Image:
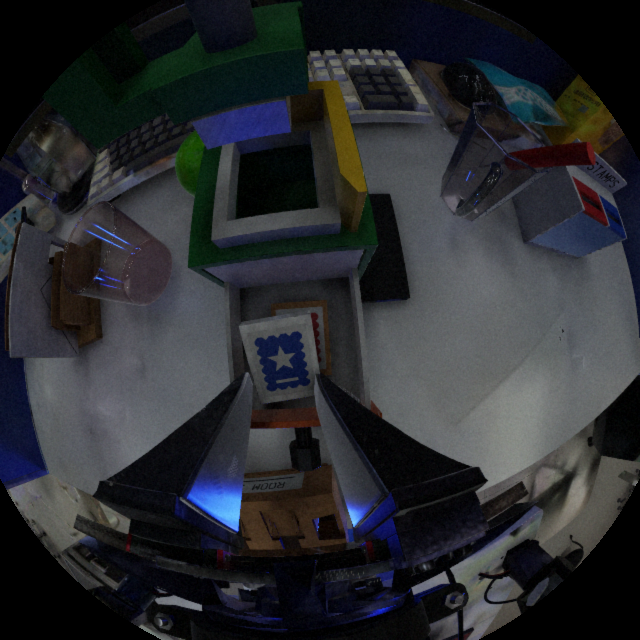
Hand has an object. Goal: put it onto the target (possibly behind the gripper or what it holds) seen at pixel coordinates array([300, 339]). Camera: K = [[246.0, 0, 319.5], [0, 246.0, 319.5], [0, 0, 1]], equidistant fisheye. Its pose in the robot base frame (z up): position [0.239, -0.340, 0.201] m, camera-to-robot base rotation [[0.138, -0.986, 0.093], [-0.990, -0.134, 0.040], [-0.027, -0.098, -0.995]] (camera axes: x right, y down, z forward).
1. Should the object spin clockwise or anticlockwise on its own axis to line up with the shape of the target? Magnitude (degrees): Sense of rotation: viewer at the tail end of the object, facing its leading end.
Clockwise, 6.0°

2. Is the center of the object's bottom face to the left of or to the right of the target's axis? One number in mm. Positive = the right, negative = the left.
-6.5

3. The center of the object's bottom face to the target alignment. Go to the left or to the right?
Right

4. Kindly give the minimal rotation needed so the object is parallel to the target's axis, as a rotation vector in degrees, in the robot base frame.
[-12, 21, 0]

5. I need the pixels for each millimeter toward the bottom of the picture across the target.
1.8

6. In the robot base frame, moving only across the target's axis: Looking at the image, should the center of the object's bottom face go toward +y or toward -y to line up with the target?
-y

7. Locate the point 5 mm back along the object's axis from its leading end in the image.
(283, 362)

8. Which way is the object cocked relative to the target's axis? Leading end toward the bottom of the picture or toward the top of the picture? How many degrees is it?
Up, 22.8°

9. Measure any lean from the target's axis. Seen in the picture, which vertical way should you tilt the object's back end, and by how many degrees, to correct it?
Up, 22.8°

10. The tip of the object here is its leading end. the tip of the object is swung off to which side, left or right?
left

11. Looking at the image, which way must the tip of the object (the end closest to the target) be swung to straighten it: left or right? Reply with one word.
right

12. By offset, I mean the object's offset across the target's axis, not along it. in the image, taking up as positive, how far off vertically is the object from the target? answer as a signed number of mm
-9.1 mm

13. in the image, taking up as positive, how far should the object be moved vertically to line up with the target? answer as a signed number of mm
+9.1 mm

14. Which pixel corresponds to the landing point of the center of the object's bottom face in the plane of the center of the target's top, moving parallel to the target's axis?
(289, 355)

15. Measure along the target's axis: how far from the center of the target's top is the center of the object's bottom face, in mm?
Can't tell exactly when looking along the axis: probably 6 to 21 mm. A look from the side would settle it.

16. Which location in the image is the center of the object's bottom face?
(283, 357)

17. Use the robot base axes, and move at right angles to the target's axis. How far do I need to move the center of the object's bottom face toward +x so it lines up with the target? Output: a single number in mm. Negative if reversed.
9.9
